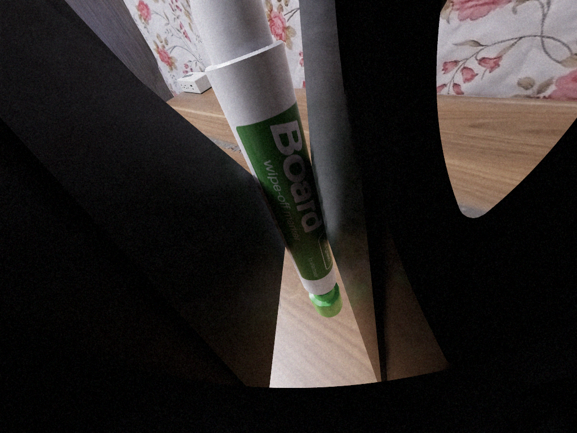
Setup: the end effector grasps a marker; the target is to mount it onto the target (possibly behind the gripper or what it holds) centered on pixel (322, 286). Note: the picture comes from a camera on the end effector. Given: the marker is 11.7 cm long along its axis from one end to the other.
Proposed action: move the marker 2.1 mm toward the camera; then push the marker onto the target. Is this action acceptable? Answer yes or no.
No. Tilt the marker's rear end 8 deg toward the camera, pivoting on its lower end. Then make that move, and slide it straight on.
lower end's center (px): [319, 279]
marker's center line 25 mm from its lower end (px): [308, 248]
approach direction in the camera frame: [0.25, 0.61, 0.75]
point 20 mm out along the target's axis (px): [316, 269]
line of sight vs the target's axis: 21 deg
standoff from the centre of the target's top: 4.6 mm
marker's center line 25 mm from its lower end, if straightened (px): [310, 255]
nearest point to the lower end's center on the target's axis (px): [320, 282]
